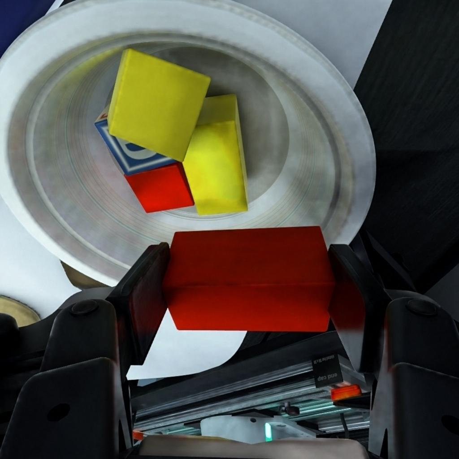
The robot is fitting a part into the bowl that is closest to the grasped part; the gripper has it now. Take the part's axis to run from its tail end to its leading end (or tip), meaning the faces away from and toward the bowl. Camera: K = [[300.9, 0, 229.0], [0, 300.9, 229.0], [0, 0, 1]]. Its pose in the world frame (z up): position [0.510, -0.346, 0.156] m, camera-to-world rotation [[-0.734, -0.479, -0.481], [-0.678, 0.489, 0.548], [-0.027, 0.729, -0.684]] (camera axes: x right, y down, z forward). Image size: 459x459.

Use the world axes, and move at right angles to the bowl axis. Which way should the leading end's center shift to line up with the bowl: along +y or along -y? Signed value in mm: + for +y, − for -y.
13
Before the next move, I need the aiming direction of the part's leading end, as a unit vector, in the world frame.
[-0.10, 0.07, -0.99]
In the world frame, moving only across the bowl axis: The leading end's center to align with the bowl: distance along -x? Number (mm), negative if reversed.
-25
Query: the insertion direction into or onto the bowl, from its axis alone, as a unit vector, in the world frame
[0.00, 0.00, -1.00]
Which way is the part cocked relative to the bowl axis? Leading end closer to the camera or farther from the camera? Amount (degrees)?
Farther, 7°
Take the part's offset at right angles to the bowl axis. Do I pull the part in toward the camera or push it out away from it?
Pull it in toward the camera, 5 mm.
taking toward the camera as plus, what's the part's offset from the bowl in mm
-5 mm
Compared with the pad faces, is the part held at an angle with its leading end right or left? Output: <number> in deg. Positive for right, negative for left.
1
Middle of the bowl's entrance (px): (185, 216)
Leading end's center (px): (247, 253)
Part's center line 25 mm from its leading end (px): (247, 301)
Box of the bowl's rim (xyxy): [8, 33, 350, 298]
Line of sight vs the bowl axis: 45°
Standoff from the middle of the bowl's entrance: 14 mm
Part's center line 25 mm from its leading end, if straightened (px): (248, 306)
